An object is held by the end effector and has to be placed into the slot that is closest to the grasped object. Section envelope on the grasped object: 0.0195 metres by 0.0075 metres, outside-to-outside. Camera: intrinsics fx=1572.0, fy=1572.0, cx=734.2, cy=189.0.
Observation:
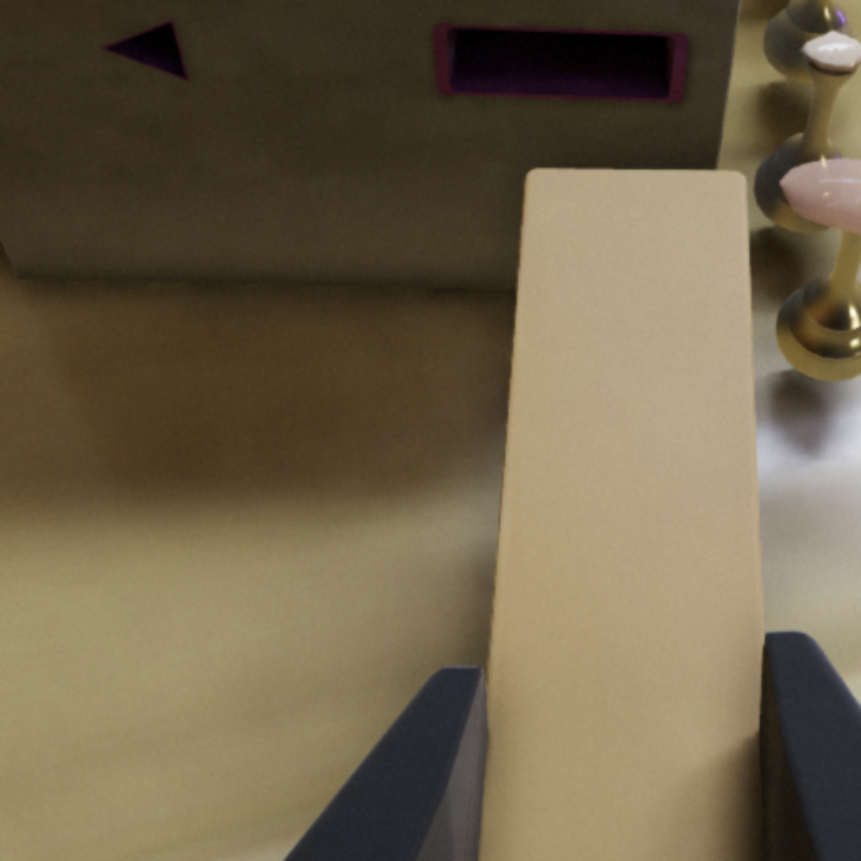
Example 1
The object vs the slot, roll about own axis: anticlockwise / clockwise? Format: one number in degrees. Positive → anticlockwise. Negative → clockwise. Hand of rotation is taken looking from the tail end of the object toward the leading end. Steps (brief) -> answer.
Across its leading end, its midline runs from (527, 192) to (744, 194)
Matched to the slot, that would run from (527, 188) to (744, 197)
So it's rolled about 3° anticlockwise
Answer: 3

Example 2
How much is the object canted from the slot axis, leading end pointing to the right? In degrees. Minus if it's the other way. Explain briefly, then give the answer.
Leading end at (636, 193)
50 mm back along its center line: (625, 749)
If it were straight, that would be at (639, 752)
The difference has a component of 13.6 px to the left
At about 14.25 px/mm, that's 13.6 / 14.25 = 1.0 mm
Its tail end leans asin(1.0 / 50) = 1° that way, so its leading end points to the right
Answer: 1

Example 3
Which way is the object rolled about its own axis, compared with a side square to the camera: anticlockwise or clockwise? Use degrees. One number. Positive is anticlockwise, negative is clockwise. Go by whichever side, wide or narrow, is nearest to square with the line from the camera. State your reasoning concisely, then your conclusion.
Across its leading end, its midline runs from (527, 192) to (744, 194)
Square to the camera, that would run from (527, 191) to (744, 195)
So it's rolled about 1° anticlockwise
Answer: 1

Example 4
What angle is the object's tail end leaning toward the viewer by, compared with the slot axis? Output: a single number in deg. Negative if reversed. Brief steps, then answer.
If it were straight, the object would be seen about 52° from end-on
It's seen about 51° from end-on
Its tail end leans 52 - 51 = 1° toward the viewer, so its leading end points away from the viewer
Answer: 1

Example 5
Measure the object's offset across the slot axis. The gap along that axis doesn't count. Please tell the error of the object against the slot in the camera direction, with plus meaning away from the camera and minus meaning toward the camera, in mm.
+4.0 mm

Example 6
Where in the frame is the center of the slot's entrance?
(561, 64)

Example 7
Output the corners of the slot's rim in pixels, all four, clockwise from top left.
(446, 27), (675, 36), (669, 98), (450, 91)

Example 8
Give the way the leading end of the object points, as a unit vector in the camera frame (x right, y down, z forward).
[-0.02, -0.78, 0.63]

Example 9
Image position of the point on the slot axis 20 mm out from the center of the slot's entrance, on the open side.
(555, 239)

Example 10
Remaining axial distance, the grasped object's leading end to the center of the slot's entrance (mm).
11.8 mm

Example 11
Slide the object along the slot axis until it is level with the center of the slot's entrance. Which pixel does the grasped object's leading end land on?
(635, 95)

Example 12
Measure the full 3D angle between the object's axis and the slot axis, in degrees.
1°
